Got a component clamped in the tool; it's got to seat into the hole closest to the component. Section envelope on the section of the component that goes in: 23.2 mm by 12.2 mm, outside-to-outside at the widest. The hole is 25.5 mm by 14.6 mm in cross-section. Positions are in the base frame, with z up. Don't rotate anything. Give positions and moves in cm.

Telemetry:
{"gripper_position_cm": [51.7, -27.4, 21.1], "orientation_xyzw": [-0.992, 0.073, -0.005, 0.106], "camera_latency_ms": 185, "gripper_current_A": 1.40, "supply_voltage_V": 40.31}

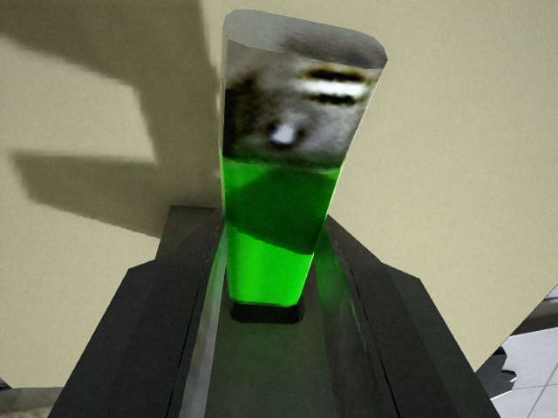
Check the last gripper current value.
1.40 A
